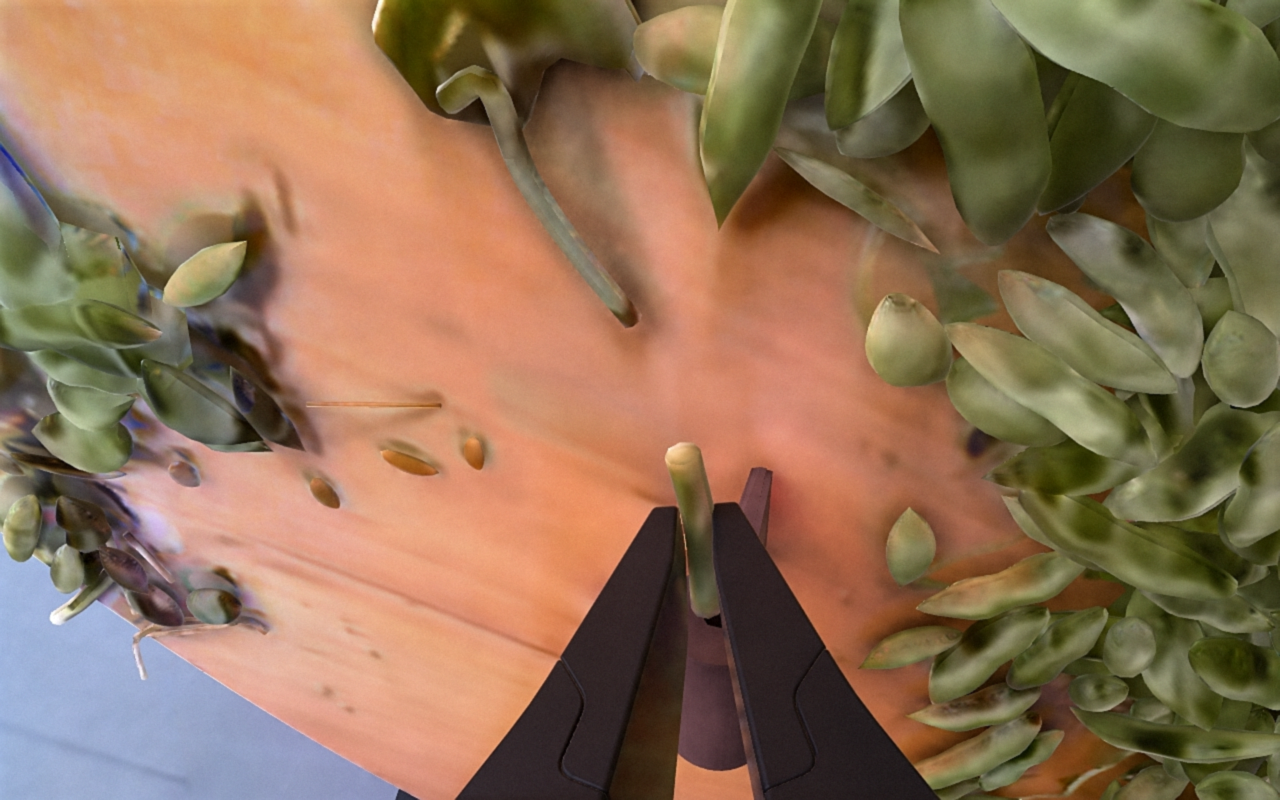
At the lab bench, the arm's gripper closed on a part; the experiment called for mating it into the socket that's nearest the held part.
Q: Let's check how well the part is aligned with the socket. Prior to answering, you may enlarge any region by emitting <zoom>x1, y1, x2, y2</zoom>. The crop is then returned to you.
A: <zoom>550, 420, 820, 690</zoom>
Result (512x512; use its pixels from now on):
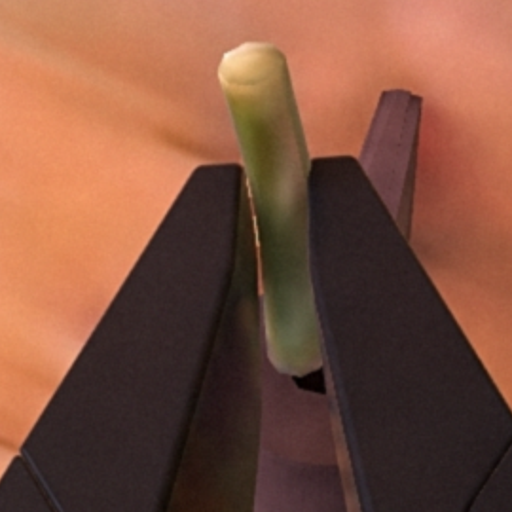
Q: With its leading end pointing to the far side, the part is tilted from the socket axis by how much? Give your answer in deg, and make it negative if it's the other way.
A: 1
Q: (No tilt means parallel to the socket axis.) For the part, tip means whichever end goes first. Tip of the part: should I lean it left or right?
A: Left.
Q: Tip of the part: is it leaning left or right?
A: Right.
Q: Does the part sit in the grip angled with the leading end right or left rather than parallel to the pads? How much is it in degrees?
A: 0 deg
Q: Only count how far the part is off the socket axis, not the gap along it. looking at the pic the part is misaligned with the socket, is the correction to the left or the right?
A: to the right
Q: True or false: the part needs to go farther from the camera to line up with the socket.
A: True
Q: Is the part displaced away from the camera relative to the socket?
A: No
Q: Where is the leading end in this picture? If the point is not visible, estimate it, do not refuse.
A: (297, 354)
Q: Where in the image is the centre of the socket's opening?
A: (322, 367)
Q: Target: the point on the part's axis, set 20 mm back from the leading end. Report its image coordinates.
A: (273, 197)
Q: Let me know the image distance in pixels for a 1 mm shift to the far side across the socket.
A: 8.3
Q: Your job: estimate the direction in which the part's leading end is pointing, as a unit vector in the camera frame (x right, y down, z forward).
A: [0.15, 0.82, 0.55]
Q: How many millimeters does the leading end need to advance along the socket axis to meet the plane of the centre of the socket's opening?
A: 6.6 mm
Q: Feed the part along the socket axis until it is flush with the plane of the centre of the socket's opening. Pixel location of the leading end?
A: (296, 401)
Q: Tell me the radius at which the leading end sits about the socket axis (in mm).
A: 4.8
